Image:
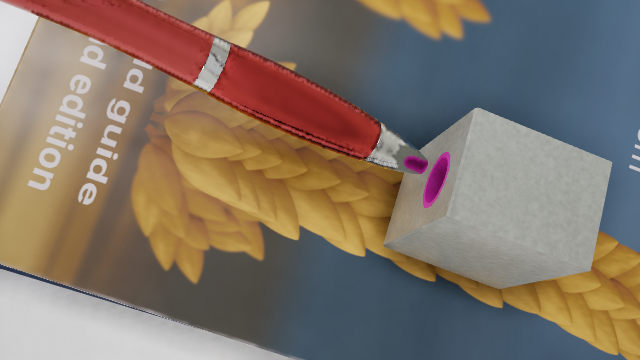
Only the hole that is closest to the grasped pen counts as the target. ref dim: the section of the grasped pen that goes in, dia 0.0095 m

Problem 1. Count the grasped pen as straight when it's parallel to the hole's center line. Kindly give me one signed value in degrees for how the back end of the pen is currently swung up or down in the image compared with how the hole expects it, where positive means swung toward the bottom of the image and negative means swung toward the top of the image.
-4°

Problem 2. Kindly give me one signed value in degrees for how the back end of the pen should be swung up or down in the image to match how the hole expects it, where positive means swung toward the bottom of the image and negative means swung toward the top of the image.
+4°

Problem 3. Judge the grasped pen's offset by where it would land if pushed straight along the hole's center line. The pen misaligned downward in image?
No

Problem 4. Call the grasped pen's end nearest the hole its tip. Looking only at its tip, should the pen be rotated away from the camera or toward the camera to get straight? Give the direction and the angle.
Toward the camera, 12°

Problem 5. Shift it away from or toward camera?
Toward

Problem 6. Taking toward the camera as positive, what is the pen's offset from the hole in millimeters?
-2.9 mm

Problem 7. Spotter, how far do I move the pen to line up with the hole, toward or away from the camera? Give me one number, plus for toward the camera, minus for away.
+2.9 mm
